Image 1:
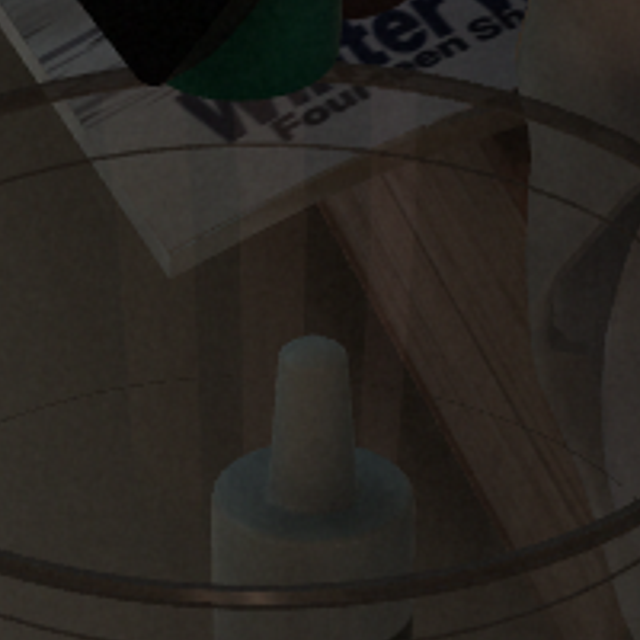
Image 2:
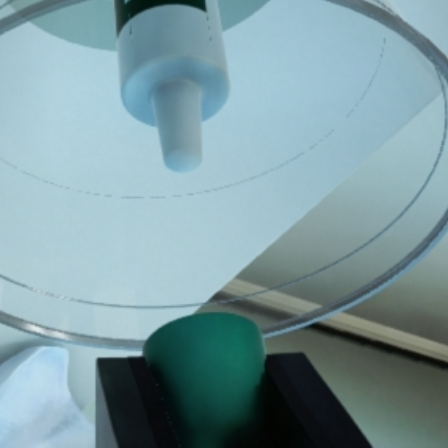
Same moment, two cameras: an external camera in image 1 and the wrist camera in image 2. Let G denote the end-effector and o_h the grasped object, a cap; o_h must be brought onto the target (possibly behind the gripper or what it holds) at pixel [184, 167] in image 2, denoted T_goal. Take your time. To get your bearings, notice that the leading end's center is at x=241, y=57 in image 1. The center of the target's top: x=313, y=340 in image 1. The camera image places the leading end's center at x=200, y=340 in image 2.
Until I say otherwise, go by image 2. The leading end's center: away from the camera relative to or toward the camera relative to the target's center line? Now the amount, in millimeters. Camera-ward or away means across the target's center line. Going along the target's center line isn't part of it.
8.1 mm away
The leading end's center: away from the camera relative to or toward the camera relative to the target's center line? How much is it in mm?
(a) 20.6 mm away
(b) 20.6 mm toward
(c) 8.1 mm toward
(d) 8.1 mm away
d
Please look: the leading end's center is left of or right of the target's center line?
Left
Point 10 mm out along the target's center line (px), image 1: x=313, y=242
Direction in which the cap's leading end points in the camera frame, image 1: [0.06, 0.88, 0.47]
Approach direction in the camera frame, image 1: [0.04, 0.87, 0.49]
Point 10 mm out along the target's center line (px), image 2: x=191, y=219
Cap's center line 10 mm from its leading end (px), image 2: x=208, y=405
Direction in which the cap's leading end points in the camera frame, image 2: [0.01, -0.74, 0.68]
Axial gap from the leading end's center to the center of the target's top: 25.6 mm
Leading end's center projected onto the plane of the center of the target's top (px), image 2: x=183, y=200
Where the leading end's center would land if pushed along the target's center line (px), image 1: x=242, y=310
